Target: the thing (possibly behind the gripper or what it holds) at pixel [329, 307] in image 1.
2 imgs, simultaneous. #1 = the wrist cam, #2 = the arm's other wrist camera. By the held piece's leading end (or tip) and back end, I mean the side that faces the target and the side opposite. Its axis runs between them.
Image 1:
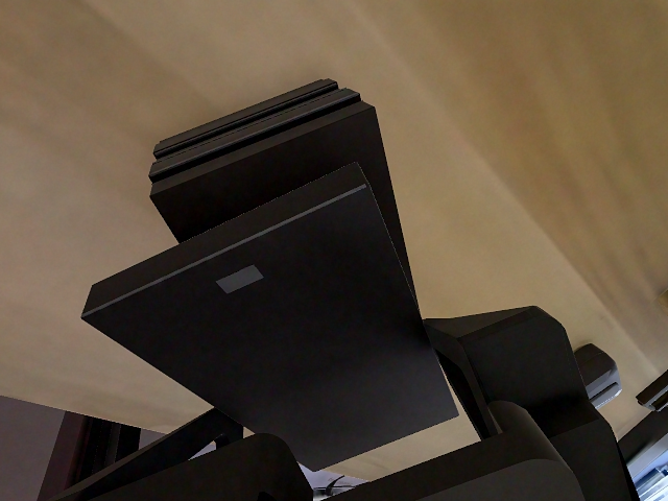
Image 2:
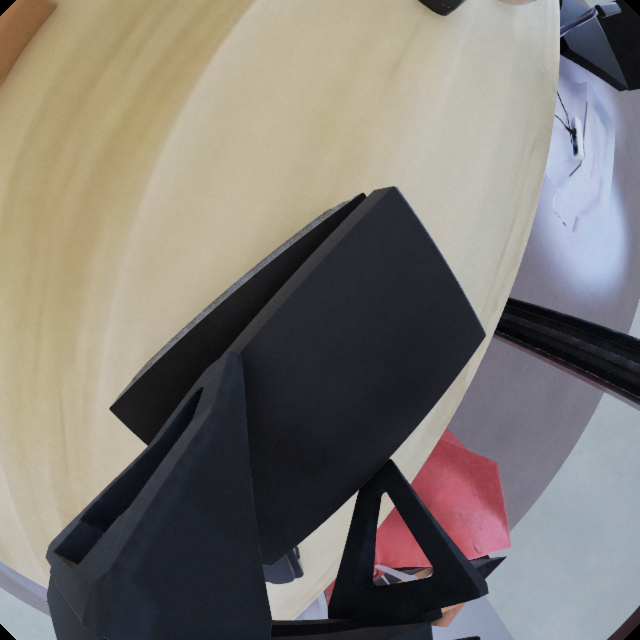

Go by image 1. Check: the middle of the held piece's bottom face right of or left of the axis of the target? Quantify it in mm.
Left, 10.9 mm
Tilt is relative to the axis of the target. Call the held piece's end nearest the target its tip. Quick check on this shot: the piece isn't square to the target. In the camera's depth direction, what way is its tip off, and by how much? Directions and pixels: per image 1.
Toward the camera, 9°
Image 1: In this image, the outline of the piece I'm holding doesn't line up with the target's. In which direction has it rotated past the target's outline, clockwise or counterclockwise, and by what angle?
Counterclockwise, 8°.
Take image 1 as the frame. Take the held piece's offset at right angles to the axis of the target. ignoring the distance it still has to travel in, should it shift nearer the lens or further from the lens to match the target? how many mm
nearer the lens, 3.4 mm
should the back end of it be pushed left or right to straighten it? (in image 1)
right
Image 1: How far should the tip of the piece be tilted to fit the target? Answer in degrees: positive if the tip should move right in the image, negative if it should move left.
-8°
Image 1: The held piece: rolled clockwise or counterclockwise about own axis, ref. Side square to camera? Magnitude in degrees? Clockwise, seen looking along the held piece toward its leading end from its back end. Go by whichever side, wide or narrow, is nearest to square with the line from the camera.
Counterclockwise, 15°
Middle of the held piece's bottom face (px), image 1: [324, 355]
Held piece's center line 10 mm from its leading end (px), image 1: [329, 375]
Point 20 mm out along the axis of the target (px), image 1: [343, 335]
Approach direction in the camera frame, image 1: [-0.31, -0.48, 0.82]
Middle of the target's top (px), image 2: [279, 379]
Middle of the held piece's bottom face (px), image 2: [307, 414]
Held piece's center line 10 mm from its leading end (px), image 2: [316, 427]
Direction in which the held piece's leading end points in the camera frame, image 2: [-0.38, -0.25, 0.89]
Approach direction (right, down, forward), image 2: [-0.19, -0.24, 0.95]
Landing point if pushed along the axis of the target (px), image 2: [300, 390]
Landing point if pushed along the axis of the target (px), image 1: [311, 322]
